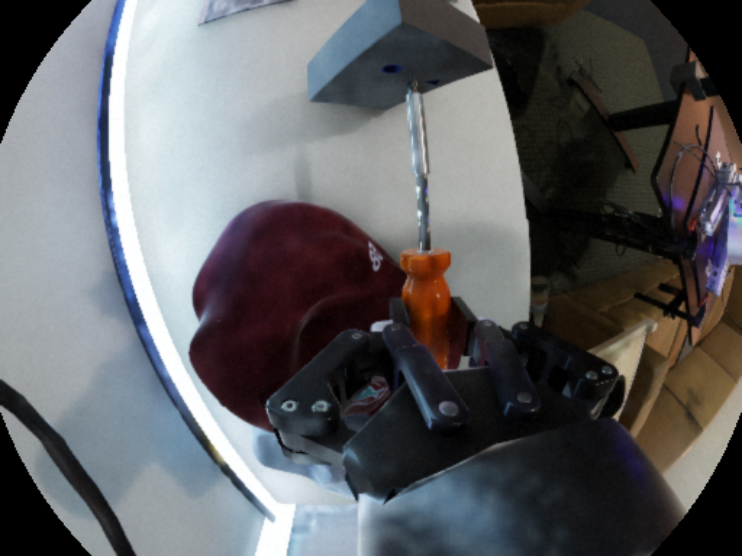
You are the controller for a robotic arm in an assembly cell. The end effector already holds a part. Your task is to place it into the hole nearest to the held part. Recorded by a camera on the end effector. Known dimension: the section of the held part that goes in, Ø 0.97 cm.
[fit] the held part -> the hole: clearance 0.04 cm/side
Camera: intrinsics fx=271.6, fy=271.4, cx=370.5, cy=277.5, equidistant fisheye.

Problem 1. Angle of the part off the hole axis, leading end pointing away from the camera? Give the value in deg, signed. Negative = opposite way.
0
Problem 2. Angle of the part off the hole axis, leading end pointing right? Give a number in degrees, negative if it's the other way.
0
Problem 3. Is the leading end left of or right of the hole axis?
Right
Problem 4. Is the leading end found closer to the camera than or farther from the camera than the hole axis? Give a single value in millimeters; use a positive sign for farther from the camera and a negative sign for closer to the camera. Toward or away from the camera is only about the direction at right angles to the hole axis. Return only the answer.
-1
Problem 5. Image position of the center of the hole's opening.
(391, 69)
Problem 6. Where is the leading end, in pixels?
(411, 76)
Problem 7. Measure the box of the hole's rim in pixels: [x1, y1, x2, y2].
[383, 65, 400, 72]
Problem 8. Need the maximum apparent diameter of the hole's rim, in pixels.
18 px
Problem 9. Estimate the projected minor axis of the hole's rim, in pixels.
7 px
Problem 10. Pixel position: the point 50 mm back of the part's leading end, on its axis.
(419, 156)
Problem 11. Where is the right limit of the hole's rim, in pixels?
(400, 68)
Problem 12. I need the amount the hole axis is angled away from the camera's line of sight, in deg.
62°
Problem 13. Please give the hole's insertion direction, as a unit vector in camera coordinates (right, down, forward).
[-0.07, -0.96, -0.27]
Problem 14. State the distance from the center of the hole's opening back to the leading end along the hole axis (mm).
7 mm
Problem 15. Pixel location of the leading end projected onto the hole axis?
(393, 79)
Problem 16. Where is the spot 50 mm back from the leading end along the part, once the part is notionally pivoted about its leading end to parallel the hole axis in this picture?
(419, 156)
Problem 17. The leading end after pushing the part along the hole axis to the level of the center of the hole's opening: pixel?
(410, 66)
